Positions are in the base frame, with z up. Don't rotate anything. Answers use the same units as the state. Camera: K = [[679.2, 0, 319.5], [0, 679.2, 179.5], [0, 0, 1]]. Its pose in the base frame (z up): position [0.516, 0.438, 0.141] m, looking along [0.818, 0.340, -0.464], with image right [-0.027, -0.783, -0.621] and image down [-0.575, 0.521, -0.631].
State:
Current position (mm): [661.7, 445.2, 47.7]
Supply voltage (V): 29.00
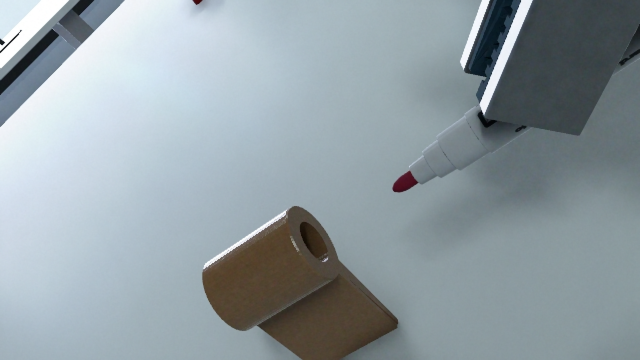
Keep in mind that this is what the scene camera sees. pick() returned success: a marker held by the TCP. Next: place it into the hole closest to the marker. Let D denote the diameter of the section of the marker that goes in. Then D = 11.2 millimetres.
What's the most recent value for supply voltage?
29.00 V

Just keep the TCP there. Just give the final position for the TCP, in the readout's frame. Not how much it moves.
[661.7, 445.2, 47.7]

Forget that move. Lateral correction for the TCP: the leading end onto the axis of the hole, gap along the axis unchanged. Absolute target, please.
[662.9, 445.2, 46.4]
